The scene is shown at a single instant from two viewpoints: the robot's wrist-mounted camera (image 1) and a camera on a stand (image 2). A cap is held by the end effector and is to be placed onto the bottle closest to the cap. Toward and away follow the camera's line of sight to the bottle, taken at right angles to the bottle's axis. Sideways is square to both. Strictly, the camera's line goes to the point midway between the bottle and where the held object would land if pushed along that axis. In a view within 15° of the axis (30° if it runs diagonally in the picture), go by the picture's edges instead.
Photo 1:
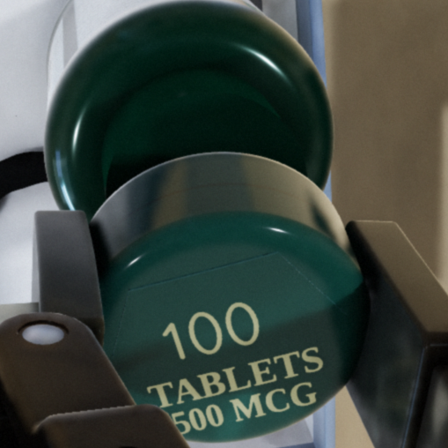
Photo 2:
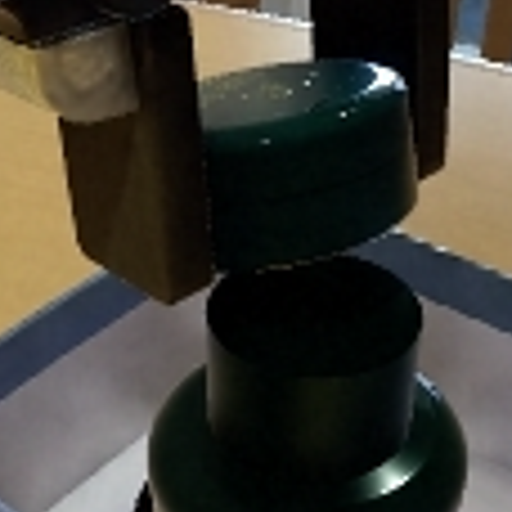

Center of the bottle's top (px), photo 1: [206, 191]
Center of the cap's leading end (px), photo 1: [210, 266]
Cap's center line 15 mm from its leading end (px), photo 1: [222, 330]
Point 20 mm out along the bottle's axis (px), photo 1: [223, 234]
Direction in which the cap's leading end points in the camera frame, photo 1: [0.00, -0.60, 0.80]
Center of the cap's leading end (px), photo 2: [279, 215]
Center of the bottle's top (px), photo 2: [315, 309]
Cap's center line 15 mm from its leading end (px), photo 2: [261, 113]
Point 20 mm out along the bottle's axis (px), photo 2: [321, 186]
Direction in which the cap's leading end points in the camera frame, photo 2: [0.15, 0.88, 0.44]
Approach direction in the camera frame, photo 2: [-0.05, 0.80, 0.60]
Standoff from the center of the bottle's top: 11.9 mm
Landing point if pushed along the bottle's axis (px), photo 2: [278, 285]
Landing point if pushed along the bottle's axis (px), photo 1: [201, 240]
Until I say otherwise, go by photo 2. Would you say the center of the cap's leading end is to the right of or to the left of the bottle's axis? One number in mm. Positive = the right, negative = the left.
-5.5
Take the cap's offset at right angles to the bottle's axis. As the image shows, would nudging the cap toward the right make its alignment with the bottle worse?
No
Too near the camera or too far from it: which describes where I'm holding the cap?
Too far from it.
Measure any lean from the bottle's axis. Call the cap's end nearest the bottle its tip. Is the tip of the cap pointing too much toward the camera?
Yes
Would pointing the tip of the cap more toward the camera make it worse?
Yes
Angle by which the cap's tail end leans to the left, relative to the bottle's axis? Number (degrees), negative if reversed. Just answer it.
11
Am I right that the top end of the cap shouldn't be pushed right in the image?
No
